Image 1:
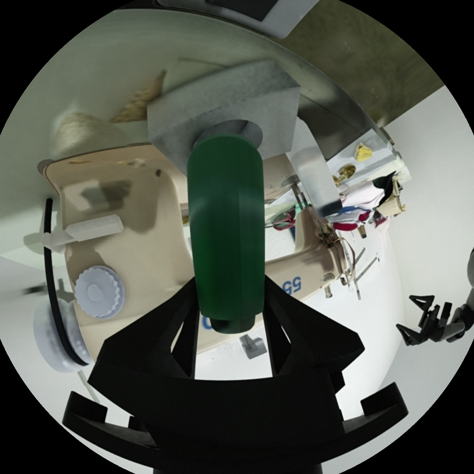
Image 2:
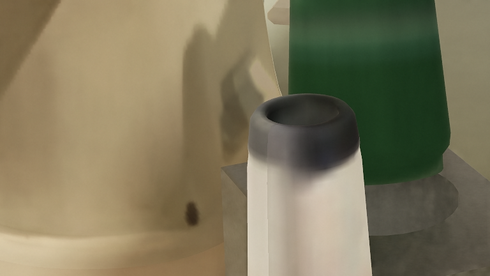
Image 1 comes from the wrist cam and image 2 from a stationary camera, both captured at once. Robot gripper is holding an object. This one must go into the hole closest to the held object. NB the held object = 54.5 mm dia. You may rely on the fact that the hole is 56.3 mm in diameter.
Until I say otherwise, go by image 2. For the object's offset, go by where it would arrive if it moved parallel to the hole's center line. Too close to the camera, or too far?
Too far.
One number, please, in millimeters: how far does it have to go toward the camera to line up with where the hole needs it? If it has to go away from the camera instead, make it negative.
+5.2 mm
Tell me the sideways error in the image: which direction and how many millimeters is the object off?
Left, 1.5 mm
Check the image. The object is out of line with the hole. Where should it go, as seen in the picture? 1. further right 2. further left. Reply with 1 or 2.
1
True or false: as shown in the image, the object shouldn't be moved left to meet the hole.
True
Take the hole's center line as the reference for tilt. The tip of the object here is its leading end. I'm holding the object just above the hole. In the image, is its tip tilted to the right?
Yes
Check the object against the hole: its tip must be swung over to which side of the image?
Left
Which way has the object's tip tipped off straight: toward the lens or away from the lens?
Toward the lens, by 15°.
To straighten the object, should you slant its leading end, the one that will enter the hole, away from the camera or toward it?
away
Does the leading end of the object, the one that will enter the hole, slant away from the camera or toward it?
toward
